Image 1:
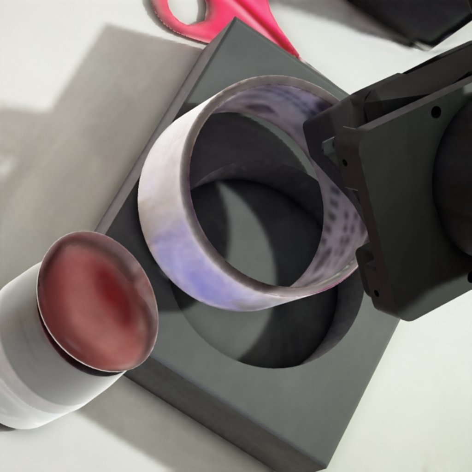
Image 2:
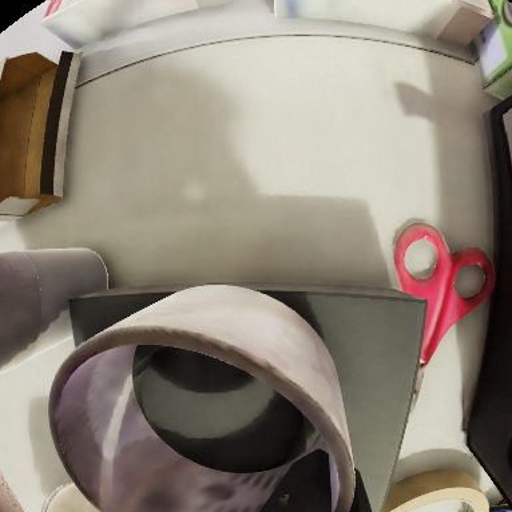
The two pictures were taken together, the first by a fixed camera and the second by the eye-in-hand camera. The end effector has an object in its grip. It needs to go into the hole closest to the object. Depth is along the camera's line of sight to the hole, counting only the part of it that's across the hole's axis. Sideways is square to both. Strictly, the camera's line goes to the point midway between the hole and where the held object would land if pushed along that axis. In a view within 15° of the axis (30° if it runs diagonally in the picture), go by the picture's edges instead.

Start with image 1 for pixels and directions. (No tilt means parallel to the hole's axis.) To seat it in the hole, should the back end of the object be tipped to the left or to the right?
left
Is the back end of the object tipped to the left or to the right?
right
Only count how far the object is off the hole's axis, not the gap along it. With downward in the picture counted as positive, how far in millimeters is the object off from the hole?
-19.5 mm
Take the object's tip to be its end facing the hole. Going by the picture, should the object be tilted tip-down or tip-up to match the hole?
tip-down
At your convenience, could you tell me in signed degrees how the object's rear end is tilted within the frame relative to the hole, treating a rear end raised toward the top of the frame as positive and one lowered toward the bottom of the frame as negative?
-4.5°
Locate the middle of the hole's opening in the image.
(268, 262)
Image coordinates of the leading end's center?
(236, 206)
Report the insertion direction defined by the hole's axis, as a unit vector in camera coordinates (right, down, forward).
[-0.35, 0.24, 0.90]
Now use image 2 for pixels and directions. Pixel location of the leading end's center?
(224, 398)
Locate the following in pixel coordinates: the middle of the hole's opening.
(204, 440)
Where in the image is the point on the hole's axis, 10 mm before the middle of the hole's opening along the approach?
(198, 455)
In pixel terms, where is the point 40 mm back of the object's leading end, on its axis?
(186, 481)
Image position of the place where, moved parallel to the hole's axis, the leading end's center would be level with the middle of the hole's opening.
(226, 393)
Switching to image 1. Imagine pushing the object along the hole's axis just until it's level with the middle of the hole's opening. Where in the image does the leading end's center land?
(232, 209)
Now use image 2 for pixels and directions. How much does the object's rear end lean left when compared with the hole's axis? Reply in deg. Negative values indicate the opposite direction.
0.1
